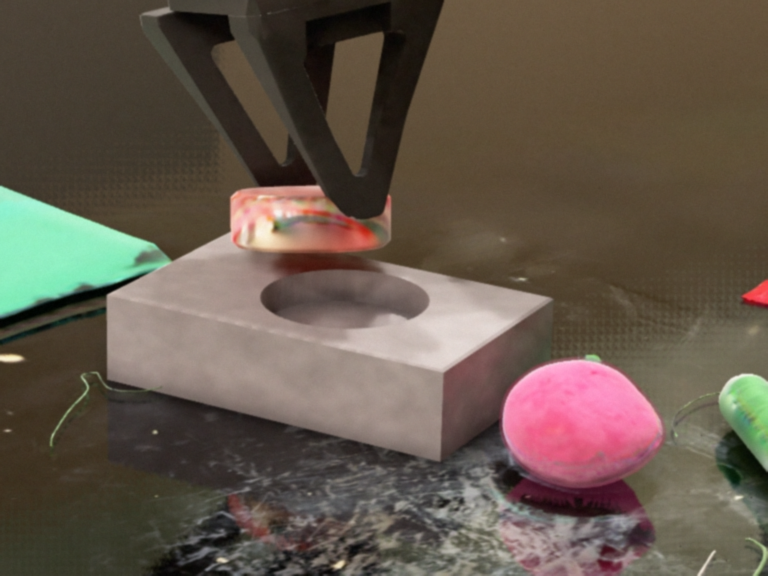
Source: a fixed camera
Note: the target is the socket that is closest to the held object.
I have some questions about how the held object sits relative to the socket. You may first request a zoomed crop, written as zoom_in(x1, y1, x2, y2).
zoom_in(60, 0, 530, 470)
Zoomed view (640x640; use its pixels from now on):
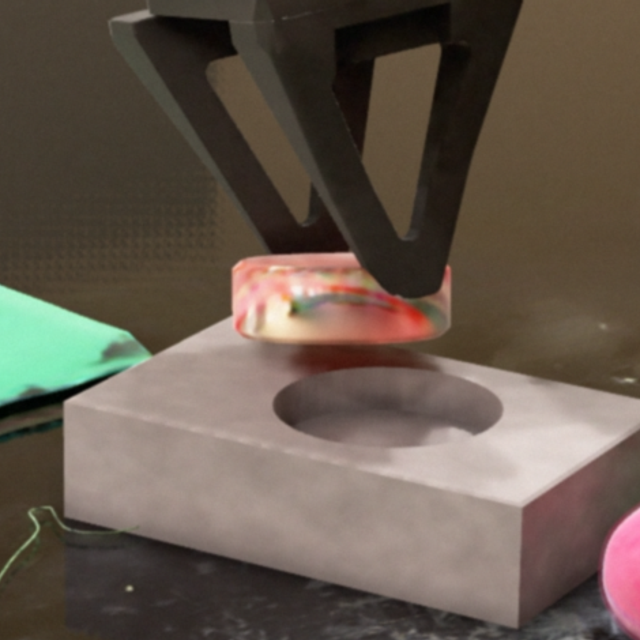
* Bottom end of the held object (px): (341, 334)
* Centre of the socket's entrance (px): (388, 406)
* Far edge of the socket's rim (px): (388, 367)
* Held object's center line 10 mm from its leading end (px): (341, 293)
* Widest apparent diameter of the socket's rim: 230 px
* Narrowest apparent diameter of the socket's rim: 80 px
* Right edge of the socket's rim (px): (503, 408)
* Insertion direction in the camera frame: [-0.03, 0.94, 0.34]
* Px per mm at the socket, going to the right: 4.2
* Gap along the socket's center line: 9 mm
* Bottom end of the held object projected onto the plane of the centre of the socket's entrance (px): (340, 371)
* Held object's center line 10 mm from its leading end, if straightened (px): (342, 295)
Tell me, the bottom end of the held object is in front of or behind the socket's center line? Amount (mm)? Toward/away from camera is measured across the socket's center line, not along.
24 mm behind
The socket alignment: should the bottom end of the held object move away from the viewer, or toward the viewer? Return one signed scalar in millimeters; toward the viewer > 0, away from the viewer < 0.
24
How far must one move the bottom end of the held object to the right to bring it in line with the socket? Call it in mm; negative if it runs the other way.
11
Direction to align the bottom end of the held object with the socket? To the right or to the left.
Right
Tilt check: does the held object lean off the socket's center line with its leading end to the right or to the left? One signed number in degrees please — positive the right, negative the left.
1
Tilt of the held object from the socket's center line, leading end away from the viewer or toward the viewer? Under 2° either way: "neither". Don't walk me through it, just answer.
Toward
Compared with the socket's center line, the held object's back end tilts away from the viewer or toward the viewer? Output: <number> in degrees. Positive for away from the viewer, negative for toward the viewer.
14
